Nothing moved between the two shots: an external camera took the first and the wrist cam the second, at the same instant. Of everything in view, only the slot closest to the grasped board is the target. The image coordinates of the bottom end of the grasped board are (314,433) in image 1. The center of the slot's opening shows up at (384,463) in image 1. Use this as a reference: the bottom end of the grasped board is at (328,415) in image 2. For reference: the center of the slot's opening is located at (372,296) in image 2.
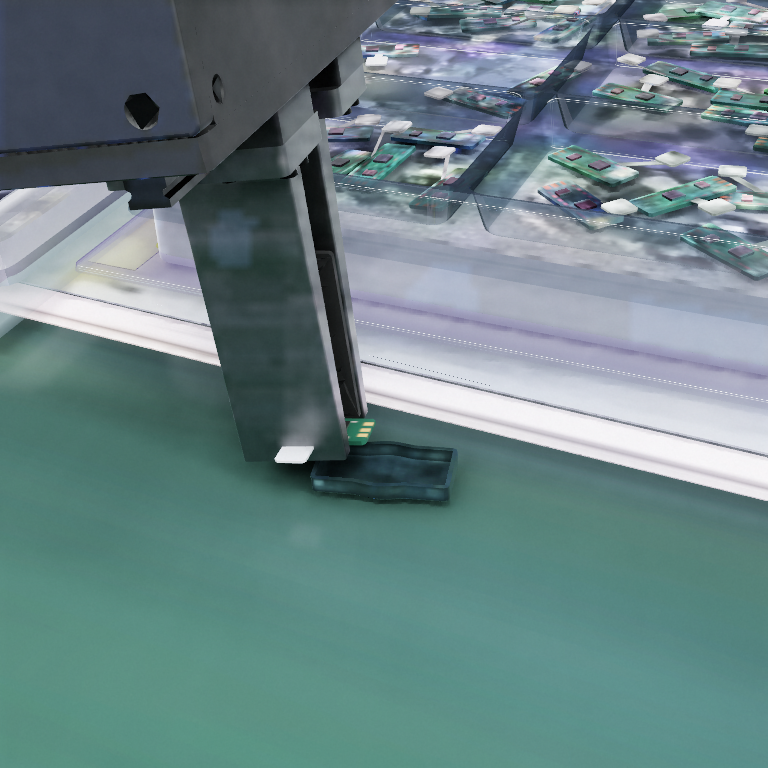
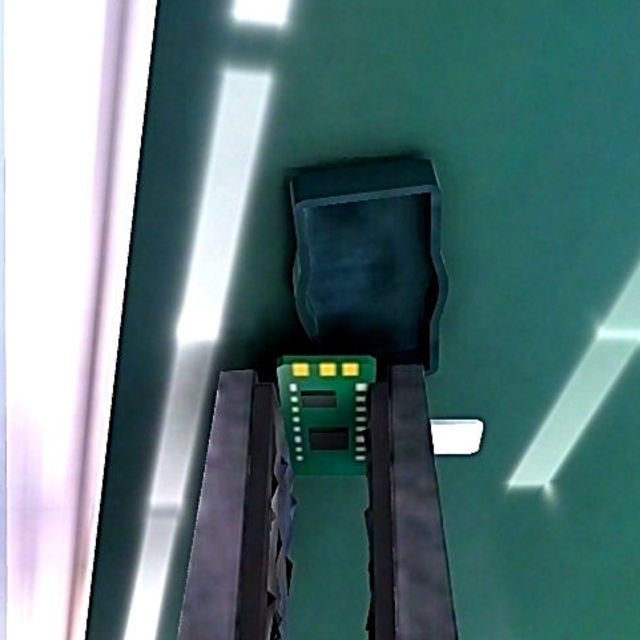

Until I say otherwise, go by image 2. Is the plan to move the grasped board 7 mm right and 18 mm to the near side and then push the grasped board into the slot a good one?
Not yet. Swing the grasped board's rear end 8 degrees right and 5 degrees to the near side, pivoting on its leading end. Then make that move, and push it straight in.

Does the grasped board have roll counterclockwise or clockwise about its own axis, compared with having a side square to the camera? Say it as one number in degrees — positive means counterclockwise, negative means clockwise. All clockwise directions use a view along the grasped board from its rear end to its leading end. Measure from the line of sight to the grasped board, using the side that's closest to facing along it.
1
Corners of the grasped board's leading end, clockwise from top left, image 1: (267,421), (376,423), (365,445), (252,443)
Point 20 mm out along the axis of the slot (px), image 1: (378,394)
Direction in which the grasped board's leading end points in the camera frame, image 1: [0.13, 0.89, 0.44]
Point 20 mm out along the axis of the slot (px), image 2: (404,459)
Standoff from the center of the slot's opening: 2 mm
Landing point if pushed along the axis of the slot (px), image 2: (326,398)
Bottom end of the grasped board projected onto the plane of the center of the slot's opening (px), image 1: (315,441)
